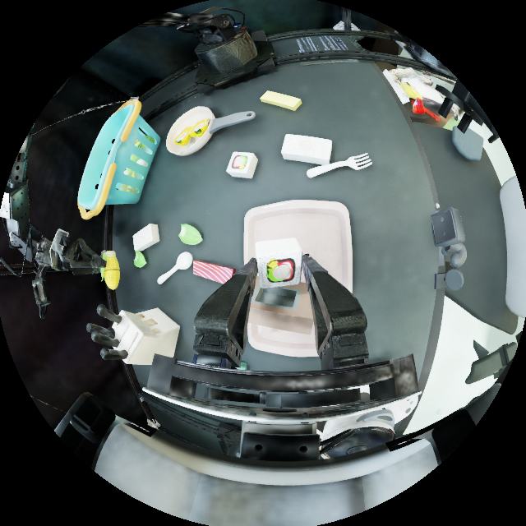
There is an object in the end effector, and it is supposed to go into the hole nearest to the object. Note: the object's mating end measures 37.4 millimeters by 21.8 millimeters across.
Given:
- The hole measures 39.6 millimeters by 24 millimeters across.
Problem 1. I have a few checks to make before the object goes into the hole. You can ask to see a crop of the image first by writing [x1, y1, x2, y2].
[240, 230, 340, 330]
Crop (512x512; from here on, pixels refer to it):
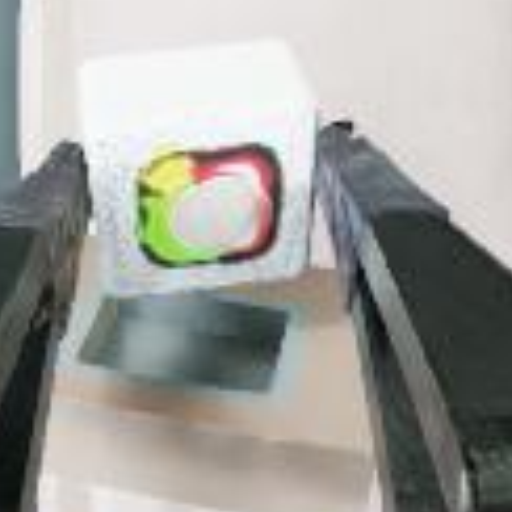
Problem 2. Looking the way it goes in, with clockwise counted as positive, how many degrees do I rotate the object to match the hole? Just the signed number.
+23
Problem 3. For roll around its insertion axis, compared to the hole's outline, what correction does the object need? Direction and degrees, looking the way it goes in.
Clockwise 23°
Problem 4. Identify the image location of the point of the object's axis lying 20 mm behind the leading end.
(197, 168)
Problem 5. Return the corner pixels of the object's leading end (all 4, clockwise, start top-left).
(99, 231), (281, 210), (307, 281), (107, 305)
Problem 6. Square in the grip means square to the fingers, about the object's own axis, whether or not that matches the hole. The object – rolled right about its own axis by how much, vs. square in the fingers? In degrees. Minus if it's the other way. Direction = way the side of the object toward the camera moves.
+10
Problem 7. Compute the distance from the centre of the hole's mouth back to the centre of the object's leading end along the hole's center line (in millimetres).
23
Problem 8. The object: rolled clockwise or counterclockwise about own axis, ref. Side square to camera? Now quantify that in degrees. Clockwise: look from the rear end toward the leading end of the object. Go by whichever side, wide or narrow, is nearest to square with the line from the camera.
8° counterclockwise
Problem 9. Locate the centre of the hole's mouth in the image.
(184, 336)
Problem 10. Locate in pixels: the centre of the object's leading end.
(199, 255)
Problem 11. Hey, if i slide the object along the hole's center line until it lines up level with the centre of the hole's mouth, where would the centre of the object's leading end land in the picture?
(202, 341)
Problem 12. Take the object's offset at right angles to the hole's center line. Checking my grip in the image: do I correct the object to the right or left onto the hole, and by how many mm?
Left, 3 mm
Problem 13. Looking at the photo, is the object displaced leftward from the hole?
No
